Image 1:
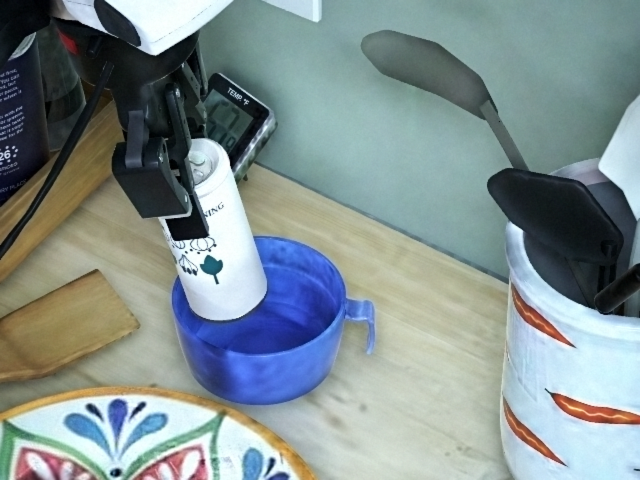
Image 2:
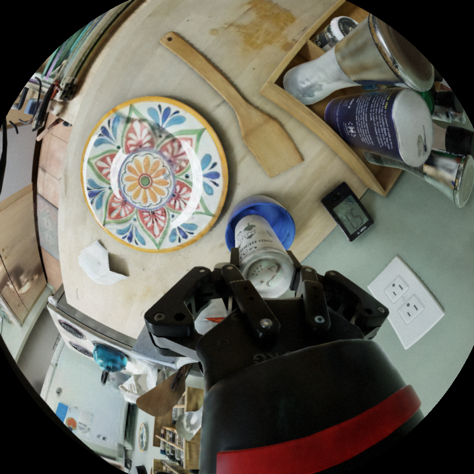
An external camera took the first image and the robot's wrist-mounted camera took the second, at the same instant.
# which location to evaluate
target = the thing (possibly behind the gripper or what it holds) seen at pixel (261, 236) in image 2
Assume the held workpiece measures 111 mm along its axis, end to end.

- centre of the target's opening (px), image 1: x=259, y=294
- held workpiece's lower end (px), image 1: x=228, y=293
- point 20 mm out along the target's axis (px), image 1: x=258, y=271
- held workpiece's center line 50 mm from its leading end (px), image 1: x=209, y=237
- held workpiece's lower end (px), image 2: x=253, y=232
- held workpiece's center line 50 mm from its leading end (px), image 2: x=257, y=247
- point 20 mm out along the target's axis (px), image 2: x=263, y=244
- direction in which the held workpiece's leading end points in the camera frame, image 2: [-0.01, -0.37, 0.93]
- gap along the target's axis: 1.6 cm
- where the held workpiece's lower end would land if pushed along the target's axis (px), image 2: x=251, y=226
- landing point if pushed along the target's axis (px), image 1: x=229, y=312
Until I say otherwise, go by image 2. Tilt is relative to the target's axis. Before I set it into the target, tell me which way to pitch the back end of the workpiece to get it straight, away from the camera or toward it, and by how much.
Away from the camera by 11°
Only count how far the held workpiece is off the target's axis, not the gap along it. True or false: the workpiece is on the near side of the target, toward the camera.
True
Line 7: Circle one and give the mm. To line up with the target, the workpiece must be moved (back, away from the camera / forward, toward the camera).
Back, away from the camera, 22 mm
